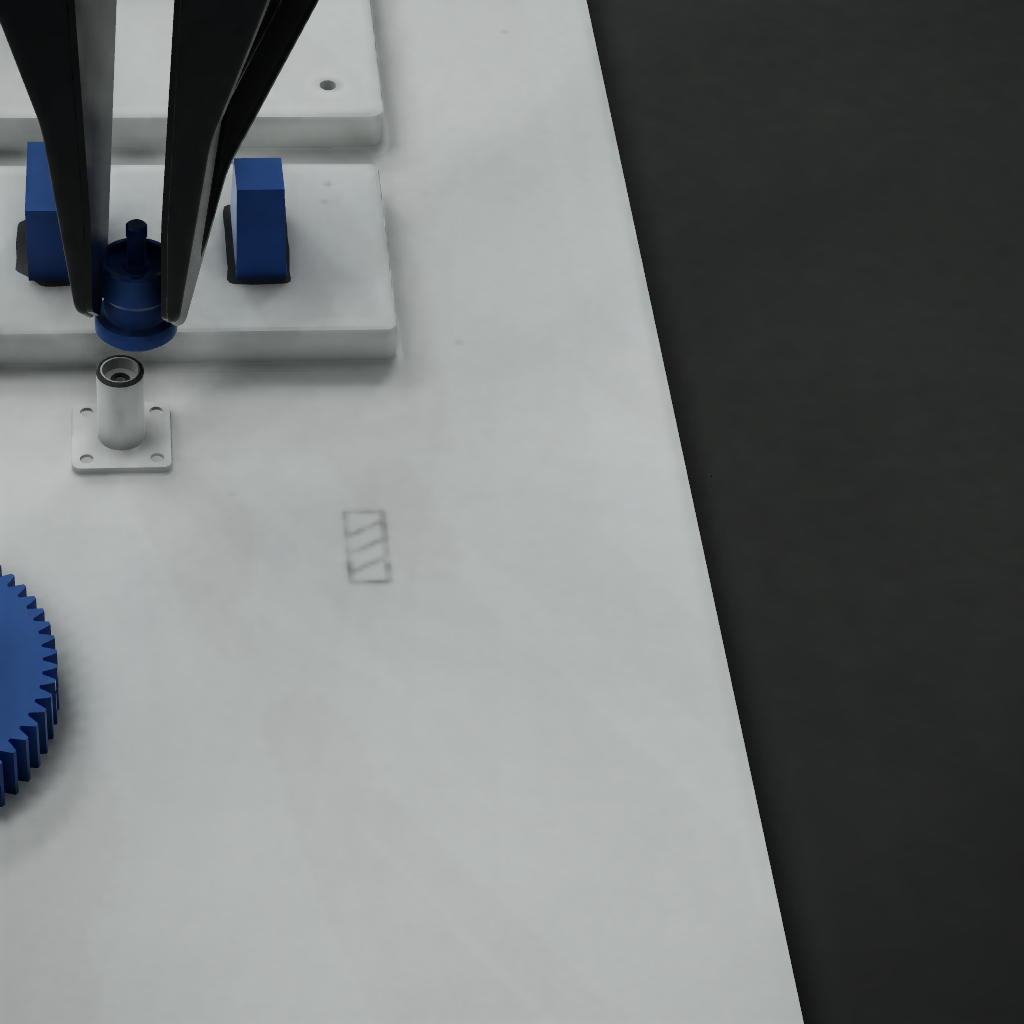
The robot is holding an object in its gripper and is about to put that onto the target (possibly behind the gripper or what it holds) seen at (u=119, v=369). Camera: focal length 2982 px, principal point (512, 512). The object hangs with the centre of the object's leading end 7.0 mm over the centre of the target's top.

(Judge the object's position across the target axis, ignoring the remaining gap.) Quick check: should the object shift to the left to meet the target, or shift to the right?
It should shift to the left.
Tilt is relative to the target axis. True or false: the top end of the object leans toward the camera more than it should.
False
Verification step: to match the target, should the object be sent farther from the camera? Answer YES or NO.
NO
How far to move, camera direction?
3 mm toward the camera.
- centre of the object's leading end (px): (136, 328)
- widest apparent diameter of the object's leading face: 83 px
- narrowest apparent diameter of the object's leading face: 49 px
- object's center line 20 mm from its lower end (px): (136, 234)
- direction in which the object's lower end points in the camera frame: [-0.08, 0.76, 0.64]
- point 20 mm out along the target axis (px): (117, 280)
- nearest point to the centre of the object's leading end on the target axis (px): (119, 338)
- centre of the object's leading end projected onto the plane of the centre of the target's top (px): (136, 359)
